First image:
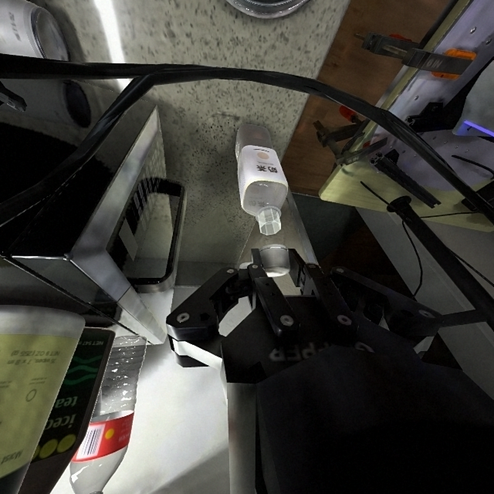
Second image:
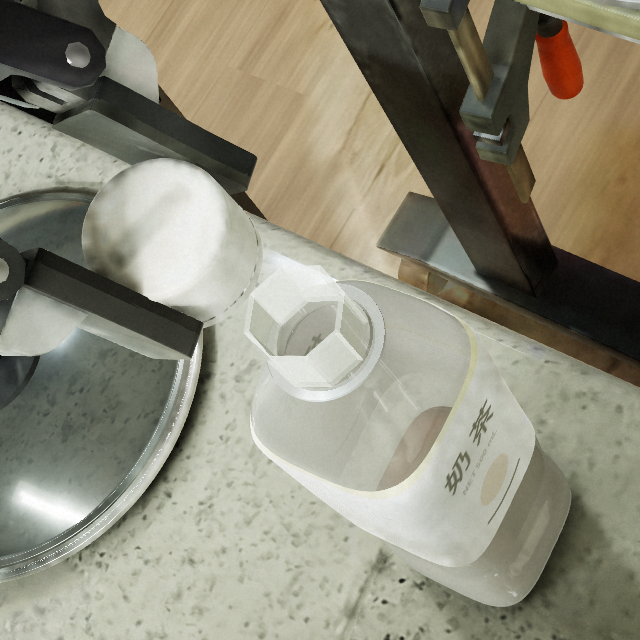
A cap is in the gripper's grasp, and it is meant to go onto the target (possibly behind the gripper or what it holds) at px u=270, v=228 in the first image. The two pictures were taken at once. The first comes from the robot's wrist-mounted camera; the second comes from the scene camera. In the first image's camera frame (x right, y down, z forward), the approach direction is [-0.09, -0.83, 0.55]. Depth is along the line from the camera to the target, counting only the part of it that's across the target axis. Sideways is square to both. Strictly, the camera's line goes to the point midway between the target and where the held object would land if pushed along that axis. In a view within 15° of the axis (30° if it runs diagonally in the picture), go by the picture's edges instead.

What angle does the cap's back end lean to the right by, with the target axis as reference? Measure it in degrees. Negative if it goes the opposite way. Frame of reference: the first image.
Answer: -6

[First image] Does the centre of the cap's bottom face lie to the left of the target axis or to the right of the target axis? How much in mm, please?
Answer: 3.1 mm left

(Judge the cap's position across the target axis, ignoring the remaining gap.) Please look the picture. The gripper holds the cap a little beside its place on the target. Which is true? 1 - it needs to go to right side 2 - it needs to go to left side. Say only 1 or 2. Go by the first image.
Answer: 1

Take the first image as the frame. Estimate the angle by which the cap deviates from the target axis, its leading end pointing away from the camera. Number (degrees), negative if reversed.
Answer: -6

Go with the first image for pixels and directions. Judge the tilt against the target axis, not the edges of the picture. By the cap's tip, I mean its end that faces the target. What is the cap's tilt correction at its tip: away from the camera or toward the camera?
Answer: The tip needs 6° away from the camera.

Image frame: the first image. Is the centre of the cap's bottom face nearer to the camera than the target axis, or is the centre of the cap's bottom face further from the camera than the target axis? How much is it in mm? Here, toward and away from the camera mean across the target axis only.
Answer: 9.2 mm nearer

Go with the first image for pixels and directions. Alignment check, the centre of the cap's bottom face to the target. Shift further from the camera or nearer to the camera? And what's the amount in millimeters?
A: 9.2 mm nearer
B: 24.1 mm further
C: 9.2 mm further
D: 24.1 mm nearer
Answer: C
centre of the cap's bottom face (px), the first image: (272, 251)
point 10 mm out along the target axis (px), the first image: (272, 235)
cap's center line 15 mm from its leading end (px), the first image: (273, 265)
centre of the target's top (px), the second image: (293, 312)
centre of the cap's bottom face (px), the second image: (192, 262)
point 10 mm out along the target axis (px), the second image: (278, 295)
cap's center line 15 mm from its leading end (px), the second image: (168, 239)
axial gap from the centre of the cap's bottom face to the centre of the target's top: 36.4 mm
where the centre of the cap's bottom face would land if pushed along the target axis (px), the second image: (257, 326)
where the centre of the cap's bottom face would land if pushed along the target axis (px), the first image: (266, 224)
